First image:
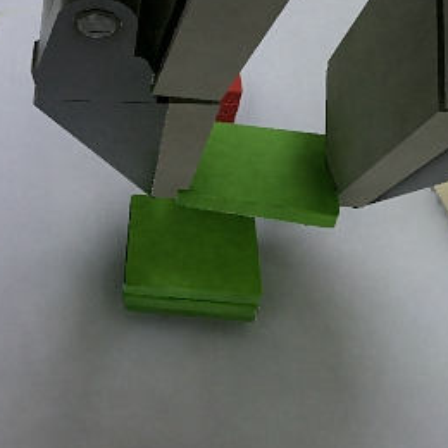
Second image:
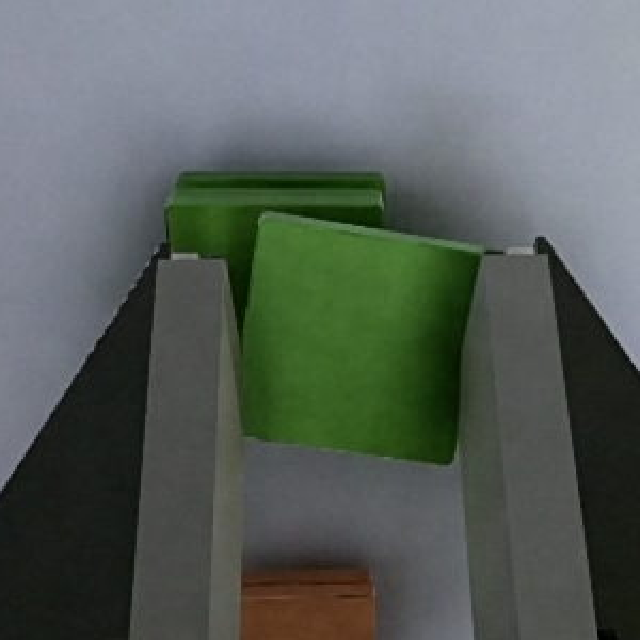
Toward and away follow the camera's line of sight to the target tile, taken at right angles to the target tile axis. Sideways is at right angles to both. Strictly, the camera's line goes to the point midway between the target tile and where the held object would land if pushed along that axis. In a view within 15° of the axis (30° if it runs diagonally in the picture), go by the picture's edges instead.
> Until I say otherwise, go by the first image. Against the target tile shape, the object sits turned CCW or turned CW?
CW

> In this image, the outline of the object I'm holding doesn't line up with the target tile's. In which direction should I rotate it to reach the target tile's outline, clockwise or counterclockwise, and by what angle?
Counterclockwise, 9°.

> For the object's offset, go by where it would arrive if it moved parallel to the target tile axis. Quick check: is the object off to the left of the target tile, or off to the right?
It's off to the right.

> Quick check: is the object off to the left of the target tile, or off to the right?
It's off to the right.

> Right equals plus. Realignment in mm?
-9 mm

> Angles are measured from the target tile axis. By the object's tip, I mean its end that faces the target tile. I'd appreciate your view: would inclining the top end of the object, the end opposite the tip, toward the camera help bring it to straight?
Yes

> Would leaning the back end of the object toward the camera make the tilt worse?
No

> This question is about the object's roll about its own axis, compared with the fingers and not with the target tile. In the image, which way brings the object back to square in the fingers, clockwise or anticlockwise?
anticlockwise

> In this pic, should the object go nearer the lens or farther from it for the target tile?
Nearer

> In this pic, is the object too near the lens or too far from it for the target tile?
Too far

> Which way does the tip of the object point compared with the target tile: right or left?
Right

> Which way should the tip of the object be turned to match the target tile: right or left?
Left

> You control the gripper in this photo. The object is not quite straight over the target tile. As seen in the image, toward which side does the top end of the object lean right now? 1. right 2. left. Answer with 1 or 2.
2
